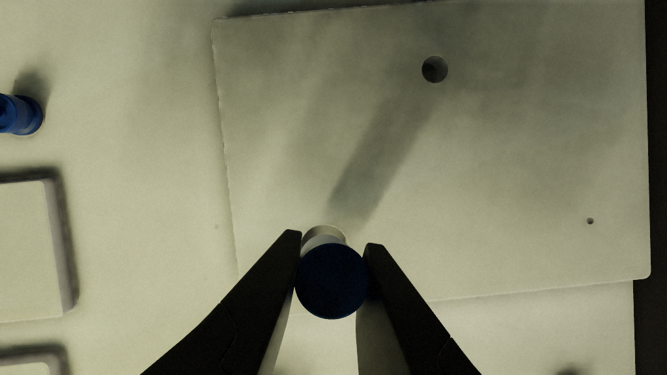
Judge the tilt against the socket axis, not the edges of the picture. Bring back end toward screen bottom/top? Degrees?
Toward screen bottom, 9°

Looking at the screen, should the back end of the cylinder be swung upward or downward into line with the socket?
downward

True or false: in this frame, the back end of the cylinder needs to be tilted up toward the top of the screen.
False
